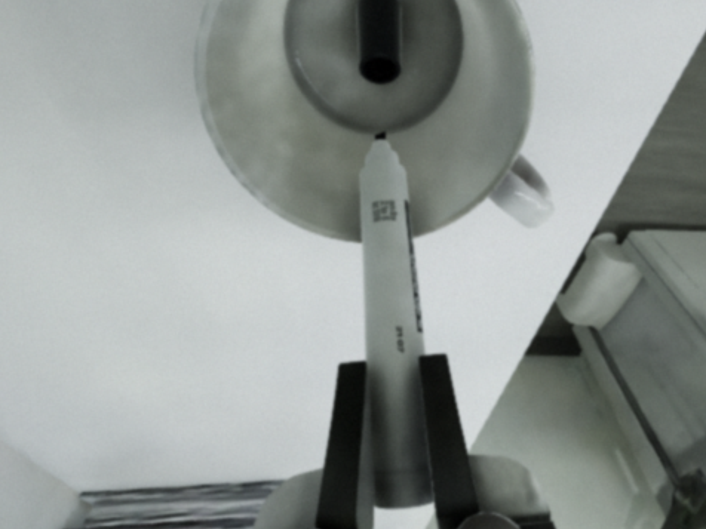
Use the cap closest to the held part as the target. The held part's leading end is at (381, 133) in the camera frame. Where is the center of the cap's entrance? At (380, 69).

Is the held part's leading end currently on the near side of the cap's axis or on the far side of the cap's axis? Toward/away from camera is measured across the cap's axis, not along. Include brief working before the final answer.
Leading end at (381, 133), cap at (380, 69)
Gap along the axis ≈ 27.1 mm
Pushed straight in, it lands at (380, 77)
Its miss has a component of 7.2 px to the far side
Scale that way ≈ 1.84 px/mm
Offset = 7.2 / 1.84 = 3.9 mm
Answer: Far side
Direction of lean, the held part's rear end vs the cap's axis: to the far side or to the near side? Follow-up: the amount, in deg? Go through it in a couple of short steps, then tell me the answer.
If it were straight, the held part would be seen about 56° from end-on
It's seen about 47° from end-on
Its rear end leans 56 - 47 = 9° to the near side, so its leading end points to the far side
Answer: Near side, 9°
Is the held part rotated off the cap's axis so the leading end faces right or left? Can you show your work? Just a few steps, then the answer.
Leading end at (381, 133)
50 mm back along its center line: (389, 251)
If it were straight, that would be at (381, 259)
The difference has a component of 7.7 px right
At about 3.04 px/mm, that's 7.7 / 3.04 = 2.5 mm
Its rear end leans asin(2.5 / 50) = 3° that way, so its leading end points left
Answer: Left
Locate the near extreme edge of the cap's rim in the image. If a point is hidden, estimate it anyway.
(380, 56)
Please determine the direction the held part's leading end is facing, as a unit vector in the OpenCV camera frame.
[-0.08, -0.88, 0.47]
